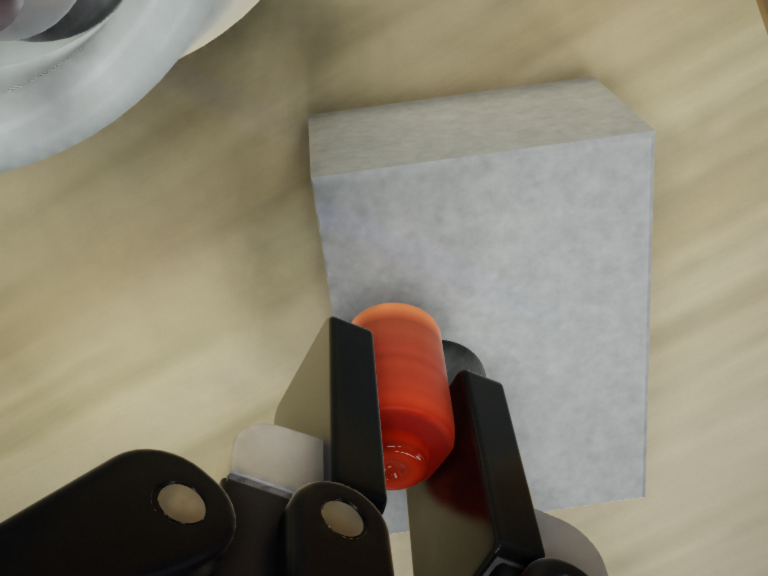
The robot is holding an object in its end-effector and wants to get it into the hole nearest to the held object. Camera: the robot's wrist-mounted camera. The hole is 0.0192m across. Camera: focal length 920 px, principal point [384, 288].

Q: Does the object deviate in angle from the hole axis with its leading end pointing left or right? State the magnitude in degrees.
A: right, 8°

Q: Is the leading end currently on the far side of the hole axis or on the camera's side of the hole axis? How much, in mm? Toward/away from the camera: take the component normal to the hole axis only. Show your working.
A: Leading end at [394, 336], hole at [432, 386]
Gap along the axis ≈ 2.2 mm
Pushed straight in, it lands at [392, 329]
Its miss has a component of 64.1 px towards the camera
Scale that way ≈ 4.89 px/mm
Offset = 64.1 / 4.89 = 13.1 mm
Final answer: camera's side, 13.1 mm

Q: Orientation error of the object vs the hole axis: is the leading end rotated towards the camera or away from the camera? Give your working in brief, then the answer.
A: Leading end at [394, 336]
20 mm back along its center line: [392, 427]
If it were straight, that would be at [406, 404]
The difference has a component of 22.8 px away from the camera
At about 5.47 px/mm, that's 22.8 / 5.47 = 4.2 mm
Its back end leans asin(4.2 / 20) = 12° that way, so its leading end points towards the camera
Final answer: towards
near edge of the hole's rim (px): [423, 341]
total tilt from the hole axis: 15°
